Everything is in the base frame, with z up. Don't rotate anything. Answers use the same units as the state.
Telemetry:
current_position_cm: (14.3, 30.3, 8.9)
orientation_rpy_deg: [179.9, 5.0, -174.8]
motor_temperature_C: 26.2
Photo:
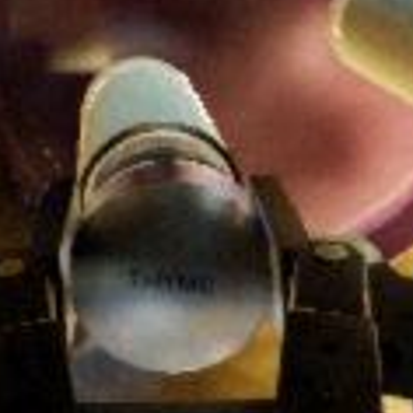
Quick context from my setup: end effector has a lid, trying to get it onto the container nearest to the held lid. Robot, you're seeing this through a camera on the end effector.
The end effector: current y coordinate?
30.3 cm

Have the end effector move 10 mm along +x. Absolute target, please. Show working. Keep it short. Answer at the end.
Now at (14.3, 30.3, 8.9)
Move by (1.0, 0.0, 0.0)
x: 14.3 + 1.0 = 15.3
y: 30.3 + 0.0 = 30.3
z: 8.9 + 0.0 = 8.9
Final answer: (15.3, 30.3, 8.9)
